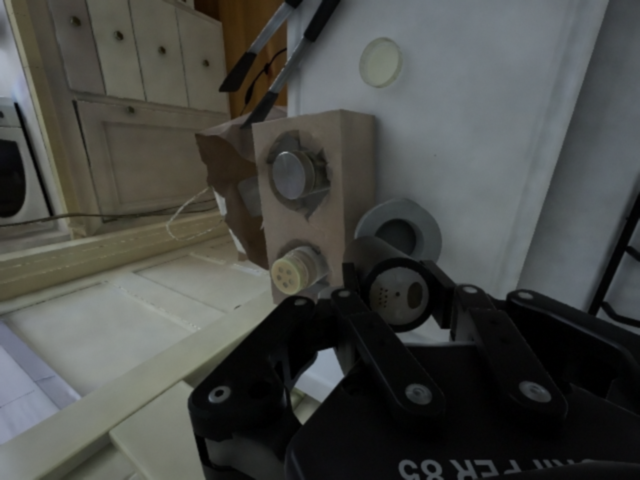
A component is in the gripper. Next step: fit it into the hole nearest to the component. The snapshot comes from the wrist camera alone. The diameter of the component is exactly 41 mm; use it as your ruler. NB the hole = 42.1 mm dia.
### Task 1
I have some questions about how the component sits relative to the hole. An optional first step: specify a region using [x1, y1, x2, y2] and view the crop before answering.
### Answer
[250, 160, 450, 360]
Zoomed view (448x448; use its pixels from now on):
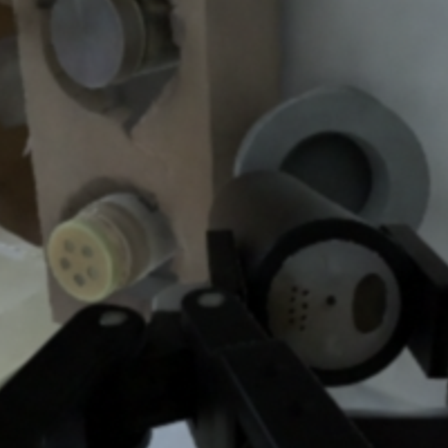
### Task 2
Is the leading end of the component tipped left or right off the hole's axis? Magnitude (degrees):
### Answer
Left, 4°
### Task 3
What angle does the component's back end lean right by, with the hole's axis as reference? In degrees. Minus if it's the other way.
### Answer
4
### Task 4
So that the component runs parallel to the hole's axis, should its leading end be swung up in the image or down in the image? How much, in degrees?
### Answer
Down, 2°
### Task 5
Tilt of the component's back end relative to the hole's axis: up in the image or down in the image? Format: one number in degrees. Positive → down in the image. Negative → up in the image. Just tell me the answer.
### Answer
2
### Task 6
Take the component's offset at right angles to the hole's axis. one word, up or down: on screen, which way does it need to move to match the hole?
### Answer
up
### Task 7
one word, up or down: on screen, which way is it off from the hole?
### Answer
down
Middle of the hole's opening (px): x=332, y=187
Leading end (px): x=264, y=225
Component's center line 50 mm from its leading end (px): x=291, y=260
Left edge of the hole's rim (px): x=275, y=186
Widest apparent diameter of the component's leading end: 114 px
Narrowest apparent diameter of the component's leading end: 111 px
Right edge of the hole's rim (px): x=390, y=187
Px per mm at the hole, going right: 2.7
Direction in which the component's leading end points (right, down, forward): [0.02, -0.12, 0.99]
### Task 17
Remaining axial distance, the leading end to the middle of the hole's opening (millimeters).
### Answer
Unclear from nearly end-on: probably 0 to 20 mm. A look from the side would settle it.
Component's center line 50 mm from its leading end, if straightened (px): x=277, y=254
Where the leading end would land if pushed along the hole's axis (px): x=261, y=220
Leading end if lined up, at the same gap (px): x=338, y=190
